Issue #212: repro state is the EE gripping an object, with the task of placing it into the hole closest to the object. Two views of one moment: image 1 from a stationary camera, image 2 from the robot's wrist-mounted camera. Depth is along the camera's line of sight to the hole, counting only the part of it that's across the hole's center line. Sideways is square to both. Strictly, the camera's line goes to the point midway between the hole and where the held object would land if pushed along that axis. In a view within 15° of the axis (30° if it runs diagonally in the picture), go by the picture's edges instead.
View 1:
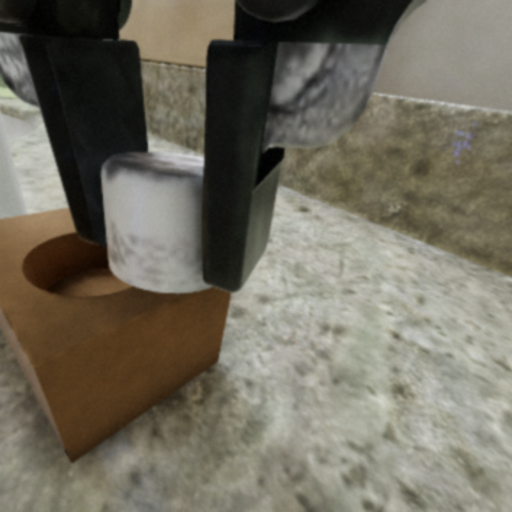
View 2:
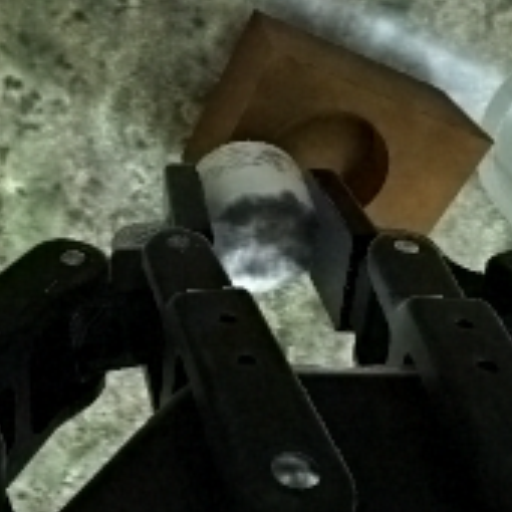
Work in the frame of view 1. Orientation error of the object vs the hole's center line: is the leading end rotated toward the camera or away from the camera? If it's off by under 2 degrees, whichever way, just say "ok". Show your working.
If it were straight, the object would be seen about 58° from end-on
It's seen about 63° from end-on
Its rear end leans 63 - 58 = 5° away from the camera, so its leading end points toward the camera
So: toward
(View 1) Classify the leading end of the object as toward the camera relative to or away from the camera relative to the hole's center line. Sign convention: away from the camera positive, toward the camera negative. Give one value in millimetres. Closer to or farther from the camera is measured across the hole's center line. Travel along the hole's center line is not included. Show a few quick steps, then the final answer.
View 1: leading end at [171, 260], hole at [94, 258]
View 2: leading end at [244, 192], hole at [323, 169]
Let g be the gap along the axis, d the offset away from view 1's camera, and s the offset to the right in view 1
s ≈ 18.3 mm
In view 1 it looks -2.3 mm out along the axis: 0.86 g + 0.51 d - 0.07 s = -2.3
In view 2 it looks -2.4 mm out along the axis: 0.5 g + 0.85 d + 0.15 s = -2.4
Solving: g = 3.7 mm, d = -8.2 mm
So: -8.2
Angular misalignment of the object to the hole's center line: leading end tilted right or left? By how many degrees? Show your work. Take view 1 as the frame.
Leading end at [171, 260]
20 mm back along its center line: [175, 173]
If it were straight, that would be at [174, 175]
The difference has a component of 1.6 px right
At about 4.93 px/mm, that's 1.6 / 4.93 = 0.3 mm
Its rear end leans asin(0.3 / 20) = 1° that way, so its leading end points left
So: left, 1 degree
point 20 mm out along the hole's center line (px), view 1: [82, 176]
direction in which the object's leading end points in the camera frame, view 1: [-0.11, 0.84, 0.52]
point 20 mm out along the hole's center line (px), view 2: [343, 210]
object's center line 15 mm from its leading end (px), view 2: [253, 228]
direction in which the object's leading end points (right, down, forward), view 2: [-0.01, -0.49, 0.87]
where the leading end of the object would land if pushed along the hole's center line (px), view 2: [242, 185]
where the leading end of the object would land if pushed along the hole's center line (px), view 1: [171, 273]
